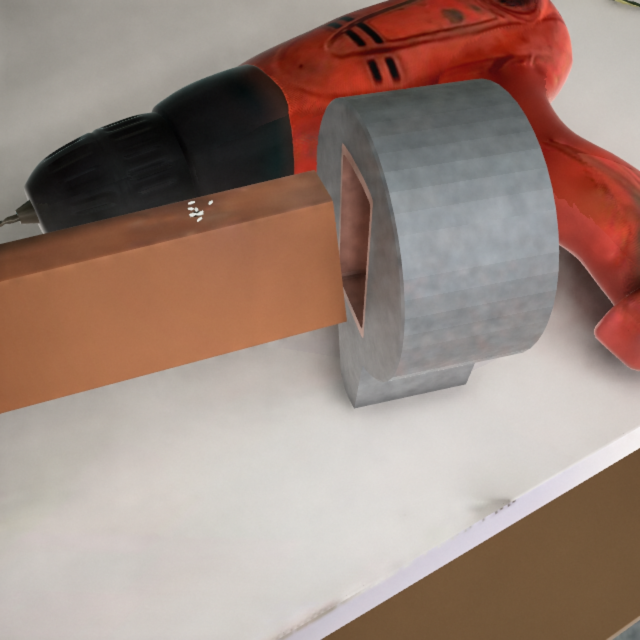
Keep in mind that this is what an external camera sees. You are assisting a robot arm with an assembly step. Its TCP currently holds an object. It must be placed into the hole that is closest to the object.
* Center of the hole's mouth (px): (353,243)
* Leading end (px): (330,247)
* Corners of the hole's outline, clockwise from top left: (343,150), (370,202), (362,330), (338,276)
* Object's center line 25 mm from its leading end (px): (242,269)
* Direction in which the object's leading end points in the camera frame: [0.96, -0.25, 0.14]
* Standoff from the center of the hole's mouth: 6 mm
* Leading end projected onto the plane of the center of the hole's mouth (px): (353,243)
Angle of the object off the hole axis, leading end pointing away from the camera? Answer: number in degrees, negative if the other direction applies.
-3
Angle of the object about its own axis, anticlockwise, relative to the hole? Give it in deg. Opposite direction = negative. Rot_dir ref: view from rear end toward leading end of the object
+8
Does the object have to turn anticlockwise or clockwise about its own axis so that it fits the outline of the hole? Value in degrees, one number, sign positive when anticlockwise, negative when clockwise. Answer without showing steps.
-8
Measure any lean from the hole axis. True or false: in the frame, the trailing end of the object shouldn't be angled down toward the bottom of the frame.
True
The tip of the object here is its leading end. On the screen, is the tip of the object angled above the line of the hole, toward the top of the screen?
Yes
